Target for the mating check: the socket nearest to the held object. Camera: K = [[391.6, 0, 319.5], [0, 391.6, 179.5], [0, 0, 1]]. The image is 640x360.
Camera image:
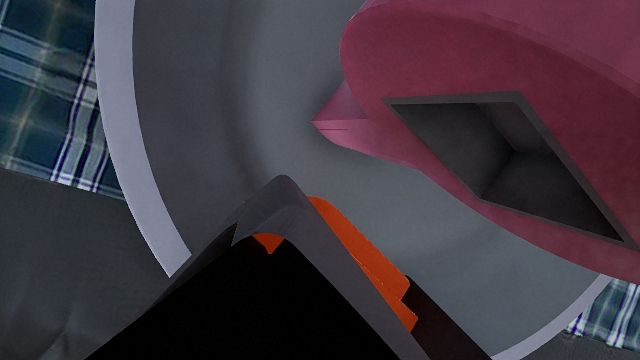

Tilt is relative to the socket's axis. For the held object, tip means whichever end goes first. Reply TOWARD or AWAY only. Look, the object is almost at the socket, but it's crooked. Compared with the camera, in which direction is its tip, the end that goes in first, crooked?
AWAY
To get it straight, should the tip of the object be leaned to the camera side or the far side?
Lean it 14° to the camera side.
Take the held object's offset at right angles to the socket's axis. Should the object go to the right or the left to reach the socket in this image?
The right
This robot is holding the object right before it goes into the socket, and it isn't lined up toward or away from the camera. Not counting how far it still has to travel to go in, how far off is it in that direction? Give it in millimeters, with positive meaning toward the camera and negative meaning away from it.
-10.0 mm
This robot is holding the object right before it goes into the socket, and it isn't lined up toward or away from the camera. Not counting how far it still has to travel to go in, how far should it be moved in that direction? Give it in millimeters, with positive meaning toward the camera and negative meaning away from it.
+10.0 mm
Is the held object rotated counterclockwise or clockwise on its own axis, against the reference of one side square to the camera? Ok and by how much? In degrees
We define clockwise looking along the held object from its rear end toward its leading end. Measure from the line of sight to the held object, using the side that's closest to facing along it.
clockwise, 28°
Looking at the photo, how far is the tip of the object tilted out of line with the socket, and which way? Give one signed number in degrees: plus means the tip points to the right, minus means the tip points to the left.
-4°
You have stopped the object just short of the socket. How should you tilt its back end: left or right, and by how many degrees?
Left, 4°
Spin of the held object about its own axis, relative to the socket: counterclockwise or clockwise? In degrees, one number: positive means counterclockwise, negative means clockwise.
0
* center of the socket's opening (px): (491, 164)
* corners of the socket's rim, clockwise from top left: (389, 104), (515, 101), (625, 242), (479, 198)
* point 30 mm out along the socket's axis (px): (389, 298)
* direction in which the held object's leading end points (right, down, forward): [0.58, -0.75, 0.32]
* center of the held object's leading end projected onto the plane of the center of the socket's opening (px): (417, 133)
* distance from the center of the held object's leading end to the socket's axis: 17.8 mm
